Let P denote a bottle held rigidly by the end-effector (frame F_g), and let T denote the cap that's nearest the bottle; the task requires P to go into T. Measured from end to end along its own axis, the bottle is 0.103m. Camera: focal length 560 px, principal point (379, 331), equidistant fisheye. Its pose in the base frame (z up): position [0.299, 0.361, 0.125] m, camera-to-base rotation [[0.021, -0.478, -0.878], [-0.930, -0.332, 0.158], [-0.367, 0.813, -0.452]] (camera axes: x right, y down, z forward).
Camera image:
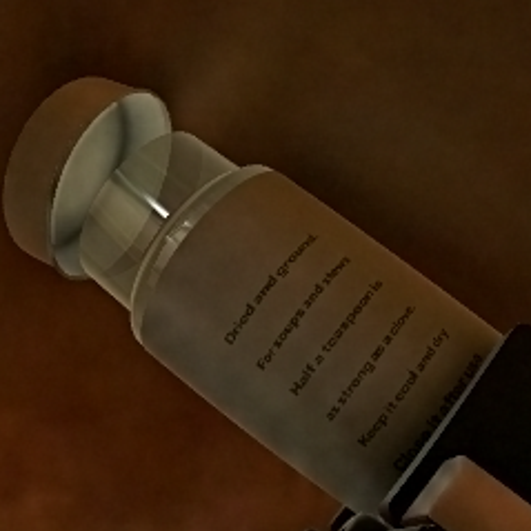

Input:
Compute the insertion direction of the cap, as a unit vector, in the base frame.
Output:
[0.18, 0.98, 0.00]
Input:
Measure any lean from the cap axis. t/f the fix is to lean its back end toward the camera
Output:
false
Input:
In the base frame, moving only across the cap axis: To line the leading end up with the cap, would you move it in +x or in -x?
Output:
+x
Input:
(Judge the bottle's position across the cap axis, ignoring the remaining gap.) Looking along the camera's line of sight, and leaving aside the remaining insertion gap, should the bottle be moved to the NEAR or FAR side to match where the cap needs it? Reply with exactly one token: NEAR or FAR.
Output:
NEAR
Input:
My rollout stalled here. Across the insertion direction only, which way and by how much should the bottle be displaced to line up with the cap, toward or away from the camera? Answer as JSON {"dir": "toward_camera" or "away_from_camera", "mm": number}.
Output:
{"dir": "toward_camera", "mm": 6.7}
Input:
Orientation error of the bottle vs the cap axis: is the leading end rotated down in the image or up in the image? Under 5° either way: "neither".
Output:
Up
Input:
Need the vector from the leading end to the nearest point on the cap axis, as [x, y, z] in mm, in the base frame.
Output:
[6.4, -1.2, 1.9]
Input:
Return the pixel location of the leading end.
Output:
(144, 207)
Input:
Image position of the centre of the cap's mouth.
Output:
(115, 187)
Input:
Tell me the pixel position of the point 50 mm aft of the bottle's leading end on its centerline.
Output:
(334, 354)
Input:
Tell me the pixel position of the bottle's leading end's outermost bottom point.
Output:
(98, 278)
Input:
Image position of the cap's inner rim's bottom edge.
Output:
(77, 278)
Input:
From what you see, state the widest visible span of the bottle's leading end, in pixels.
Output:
174 px
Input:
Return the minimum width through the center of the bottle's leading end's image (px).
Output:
81 px
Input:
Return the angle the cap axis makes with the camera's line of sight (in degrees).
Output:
59°
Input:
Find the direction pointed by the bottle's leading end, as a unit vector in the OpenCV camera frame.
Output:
[-0.80, -0.60, 0.03]
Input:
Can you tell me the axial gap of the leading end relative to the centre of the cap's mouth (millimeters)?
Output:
4.7 mm
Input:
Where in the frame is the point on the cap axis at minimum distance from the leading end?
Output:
(133, 194)
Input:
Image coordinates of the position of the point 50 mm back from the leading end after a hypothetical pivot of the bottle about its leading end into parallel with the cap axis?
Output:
(363, 306)
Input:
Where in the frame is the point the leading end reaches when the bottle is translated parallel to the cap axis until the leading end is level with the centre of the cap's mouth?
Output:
(126, 199)
